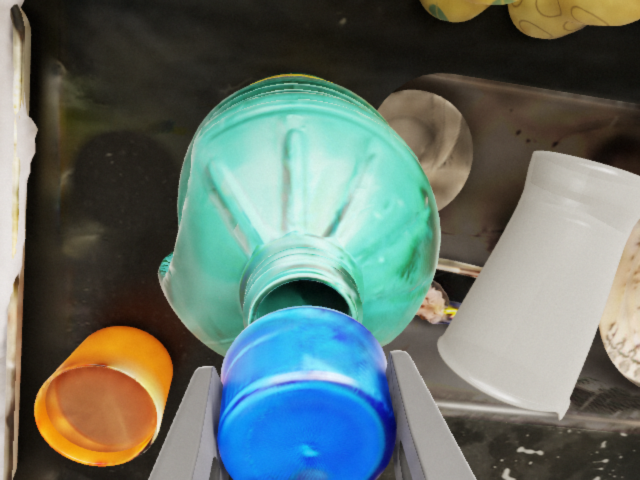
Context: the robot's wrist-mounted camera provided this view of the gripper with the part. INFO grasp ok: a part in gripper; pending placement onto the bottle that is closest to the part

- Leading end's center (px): [304, 373]
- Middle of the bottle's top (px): [303, 326]
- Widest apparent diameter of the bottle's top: 112 px
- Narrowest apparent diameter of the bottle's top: 99 px
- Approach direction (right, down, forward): [-0.06, -0.32, 0.94]
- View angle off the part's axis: 39°
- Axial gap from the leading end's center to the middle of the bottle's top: 17.3 mm
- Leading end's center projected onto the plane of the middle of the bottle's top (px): [302, 333]
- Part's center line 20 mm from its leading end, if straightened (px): [308, 438]
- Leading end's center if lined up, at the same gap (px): [306, 365]

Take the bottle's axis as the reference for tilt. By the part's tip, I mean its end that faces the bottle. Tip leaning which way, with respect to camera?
Toward the camera.

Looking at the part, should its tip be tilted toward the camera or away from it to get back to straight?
away

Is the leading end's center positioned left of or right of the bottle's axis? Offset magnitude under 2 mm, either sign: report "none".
none

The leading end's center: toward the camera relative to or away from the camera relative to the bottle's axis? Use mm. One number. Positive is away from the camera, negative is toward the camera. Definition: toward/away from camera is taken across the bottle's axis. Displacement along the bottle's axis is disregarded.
1.9
